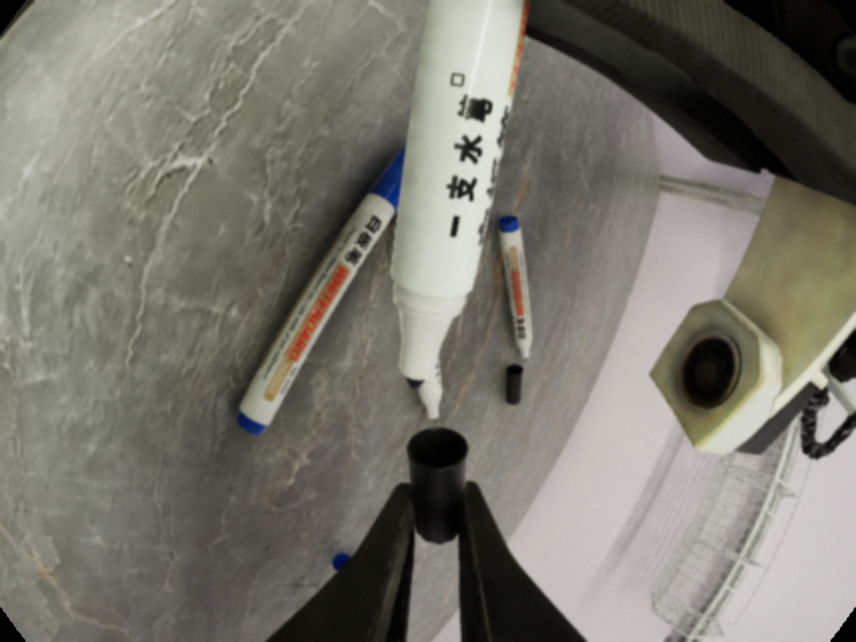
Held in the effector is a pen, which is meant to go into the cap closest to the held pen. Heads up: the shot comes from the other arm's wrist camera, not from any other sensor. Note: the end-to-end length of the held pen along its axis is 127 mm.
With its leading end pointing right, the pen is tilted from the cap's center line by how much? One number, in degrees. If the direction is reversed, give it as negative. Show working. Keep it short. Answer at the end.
Leading end at (413,387)
50 mm back along its center line: (460,114)
If it were straight, that would be at (401,114)
The difference has a component of 57.4 px right
At about 6.72 px/mm, that's 57.4 / 6.72 = 8.5 mm
Its tail end leans asin(8.5 / 50) = 10° that way, so its leading end points left
Final answer: -10

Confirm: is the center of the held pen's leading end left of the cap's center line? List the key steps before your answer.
Leading end at (413,387), cap at (437,447)
Gap along the axis ≈ 17.4 mm
Pushed straight in, it lands at (417,449)
Its miss has a component of 20.2 px left
Scale that way ≈ 4.4 px/mm
Offset = 20.2 / 4.4 = 4.6 mm
Final answer: Yes

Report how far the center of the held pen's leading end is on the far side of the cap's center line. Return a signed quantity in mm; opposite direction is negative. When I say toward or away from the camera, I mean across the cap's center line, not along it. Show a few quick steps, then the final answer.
Leading end at (413,387), cap at (437,447)
Gap along the axis ≈ 17.4 mm
Pushed straight in, it lands at (417,449)
Its miss has a component of 1.8 px toward the camera
Scale that way ≈ 3.04 px/mm
Offset = 1.8 / 3.04 = 0.6 mm
Final answer: -0.6

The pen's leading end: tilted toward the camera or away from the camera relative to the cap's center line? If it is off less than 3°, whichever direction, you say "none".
Away
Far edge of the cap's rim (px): (436,429)
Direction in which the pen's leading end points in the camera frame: [-0.15, 0.85, 0.50]
